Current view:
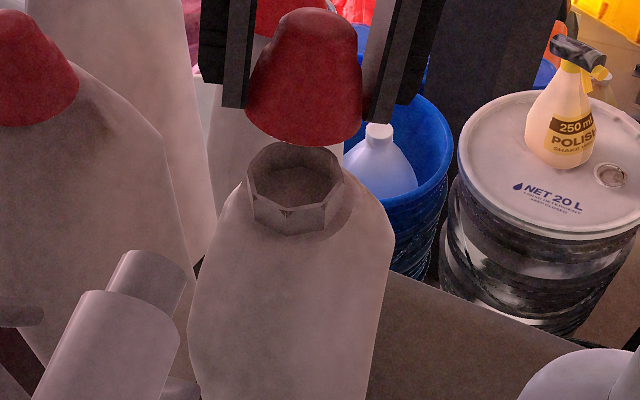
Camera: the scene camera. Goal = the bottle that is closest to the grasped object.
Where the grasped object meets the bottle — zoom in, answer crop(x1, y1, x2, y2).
crop(140, 0, 480, 340)
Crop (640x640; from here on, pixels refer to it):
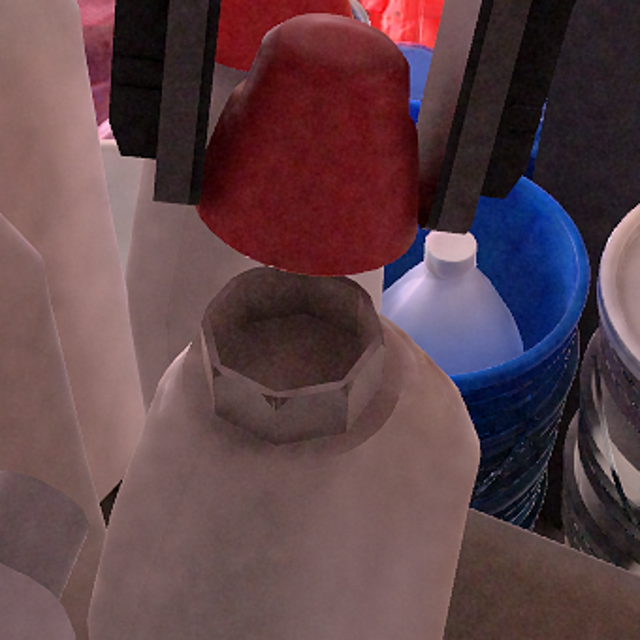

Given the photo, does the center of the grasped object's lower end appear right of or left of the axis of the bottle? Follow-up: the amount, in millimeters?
Right, 2 mm

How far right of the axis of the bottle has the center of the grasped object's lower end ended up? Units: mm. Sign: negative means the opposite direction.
+2

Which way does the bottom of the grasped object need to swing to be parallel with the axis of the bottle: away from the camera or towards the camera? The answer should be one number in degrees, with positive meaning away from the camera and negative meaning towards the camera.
+8

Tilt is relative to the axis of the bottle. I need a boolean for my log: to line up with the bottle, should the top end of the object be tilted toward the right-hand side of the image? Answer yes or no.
no

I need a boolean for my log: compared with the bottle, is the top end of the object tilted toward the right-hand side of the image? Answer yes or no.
yes

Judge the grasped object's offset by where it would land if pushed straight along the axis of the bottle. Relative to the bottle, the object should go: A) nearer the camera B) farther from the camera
A

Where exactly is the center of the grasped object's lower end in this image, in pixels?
(305, 209)

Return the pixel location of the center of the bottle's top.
(291, 326)

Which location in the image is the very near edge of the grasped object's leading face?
(309, 280)

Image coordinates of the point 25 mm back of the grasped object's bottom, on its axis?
(335, 63)

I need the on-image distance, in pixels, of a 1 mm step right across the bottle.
6.6

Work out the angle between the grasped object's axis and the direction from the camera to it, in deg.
56°

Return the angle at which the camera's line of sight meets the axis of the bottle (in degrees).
42°

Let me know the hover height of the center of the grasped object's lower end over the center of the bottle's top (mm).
10 mm

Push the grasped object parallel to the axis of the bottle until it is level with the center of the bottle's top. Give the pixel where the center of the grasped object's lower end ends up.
(305, 256)

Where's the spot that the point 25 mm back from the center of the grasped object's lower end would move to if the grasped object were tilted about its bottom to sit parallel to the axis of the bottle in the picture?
(305, 75)
